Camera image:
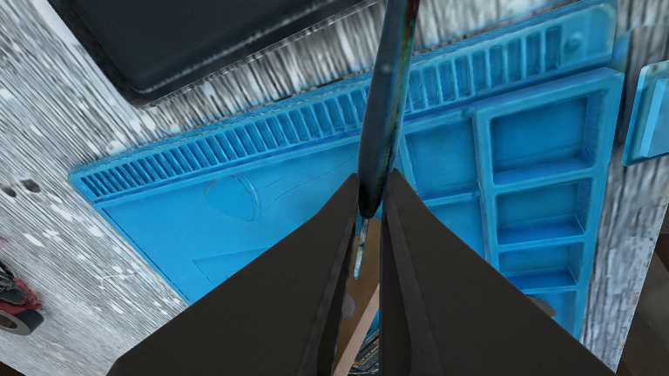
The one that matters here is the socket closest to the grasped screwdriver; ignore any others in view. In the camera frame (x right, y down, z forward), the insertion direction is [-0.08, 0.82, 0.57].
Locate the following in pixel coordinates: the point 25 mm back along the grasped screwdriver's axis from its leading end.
[363, 233]
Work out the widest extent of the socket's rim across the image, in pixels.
28
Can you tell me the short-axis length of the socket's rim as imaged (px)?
25
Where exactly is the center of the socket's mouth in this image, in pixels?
[341, 304]
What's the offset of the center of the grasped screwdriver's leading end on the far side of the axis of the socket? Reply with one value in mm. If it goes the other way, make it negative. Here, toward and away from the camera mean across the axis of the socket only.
3
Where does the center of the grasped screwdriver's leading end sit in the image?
[355, 278]
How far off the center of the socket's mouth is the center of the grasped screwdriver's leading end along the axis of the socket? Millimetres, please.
15 mm
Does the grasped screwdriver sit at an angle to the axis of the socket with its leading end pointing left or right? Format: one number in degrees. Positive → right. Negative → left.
1
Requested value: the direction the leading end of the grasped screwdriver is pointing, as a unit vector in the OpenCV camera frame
[-0.07, 0.83, 0.55]
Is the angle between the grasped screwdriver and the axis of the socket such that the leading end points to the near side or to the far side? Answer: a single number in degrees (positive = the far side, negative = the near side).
-1
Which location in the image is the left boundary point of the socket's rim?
[327, 301]
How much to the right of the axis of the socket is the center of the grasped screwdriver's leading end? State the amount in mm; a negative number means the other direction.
4
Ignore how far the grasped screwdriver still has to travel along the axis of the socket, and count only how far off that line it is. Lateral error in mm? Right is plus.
4 mm
